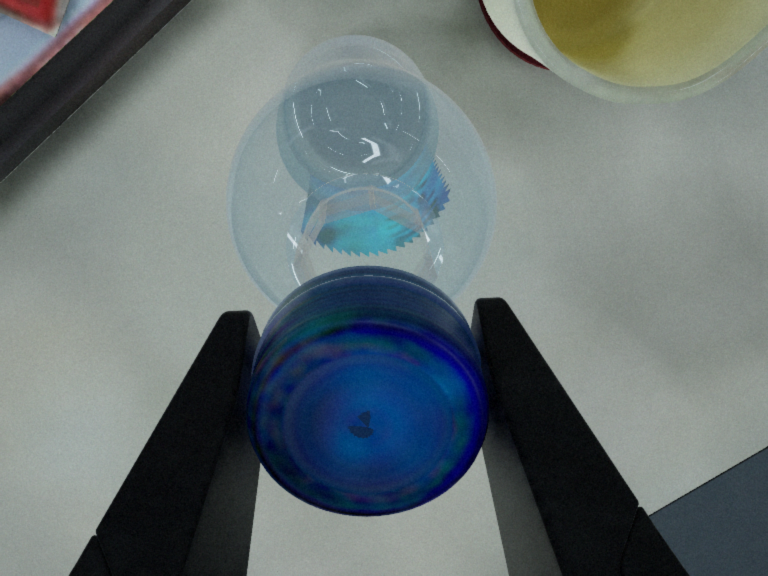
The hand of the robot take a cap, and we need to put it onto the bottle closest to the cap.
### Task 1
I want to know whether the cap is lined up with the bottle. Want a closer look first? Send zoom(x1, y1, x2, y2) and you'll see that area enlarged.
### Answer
zoom(170, 160, 520, 510)
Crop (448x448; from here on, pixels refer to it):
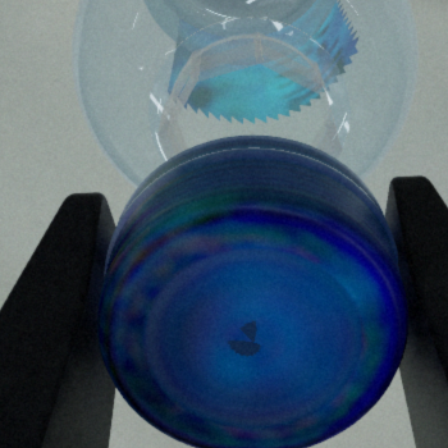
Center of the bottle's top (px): [250, 142]
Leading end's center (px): [252, 261]
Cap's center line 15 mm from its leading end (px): [253, 338]
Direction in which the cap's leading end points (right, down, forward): [-0.03, -0.41, 0.91]
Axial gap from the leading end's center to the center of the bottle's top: 31.3 mm
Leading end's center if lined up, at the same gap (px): [256, 247]
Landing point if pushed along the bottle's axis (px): [247, 154]
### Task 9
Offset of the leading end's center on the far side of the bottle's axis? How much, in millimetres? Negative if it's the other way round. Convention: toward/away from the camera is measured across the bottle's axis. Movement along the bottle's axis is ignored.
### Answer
1.9
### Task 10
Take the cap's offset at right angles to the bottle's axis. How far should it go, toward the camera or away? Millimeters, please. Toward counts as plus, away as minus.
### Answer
+1.9 mm
